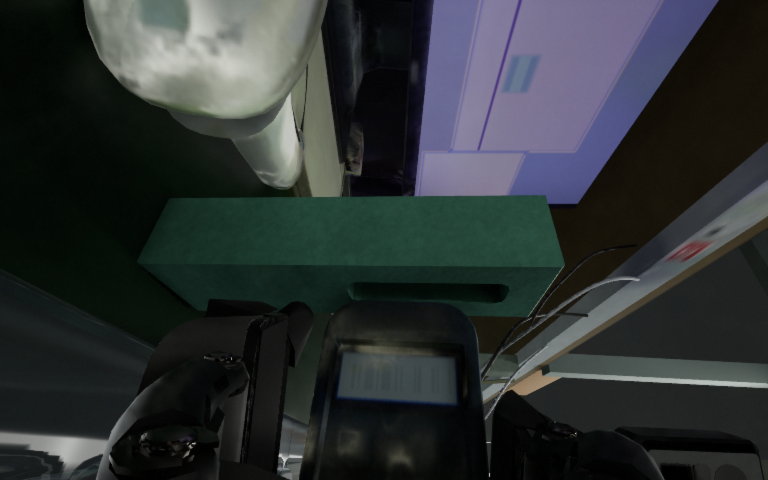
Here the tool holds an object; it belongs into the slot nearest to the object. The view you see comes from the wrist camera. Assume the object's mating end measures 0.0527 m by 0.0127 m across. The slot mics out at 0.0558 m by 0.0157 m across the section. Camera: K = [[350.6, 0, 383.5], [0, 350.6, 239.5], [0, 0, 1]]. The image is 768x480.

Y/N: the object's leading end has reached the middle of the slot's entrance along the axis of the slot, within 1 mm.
Yes
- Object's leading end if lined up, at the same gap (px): x=426, y=295
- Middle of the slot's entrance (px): x=426, y=293
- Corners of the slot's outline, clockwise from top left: x=344, y=282, x=512, y=284, x=502, y=304, x=351, y=301
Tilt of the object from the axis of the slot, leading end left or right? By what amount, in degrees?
Right, 1°
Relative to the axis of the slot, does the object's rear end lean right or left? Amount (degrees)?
Left, 1°
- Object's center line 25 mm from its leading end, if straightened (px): x=399, y=374
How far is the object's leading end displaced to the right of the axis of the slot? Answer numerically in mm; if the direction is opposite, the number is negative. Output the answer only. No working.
-9.1
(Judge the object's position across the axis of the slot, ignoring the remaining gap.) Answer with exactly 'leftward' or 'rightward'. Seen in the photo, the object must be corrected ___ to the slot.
rightward
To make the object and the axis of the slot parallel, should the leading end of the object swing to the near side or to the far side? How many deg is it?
Near side, 1°
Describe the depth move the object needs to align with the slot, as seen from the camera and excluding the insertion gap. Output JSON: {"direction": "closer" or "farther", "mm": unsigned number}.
{"direction": "closer", "mm": 8.4}
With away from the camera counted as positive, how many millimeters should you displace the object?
-8.4 mm
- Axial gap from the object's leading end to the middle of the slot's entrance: 0.8 mm
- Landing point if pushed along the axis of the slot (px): x=401, y=302
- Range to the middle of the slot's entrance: 12.6 cm
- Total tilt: 2°
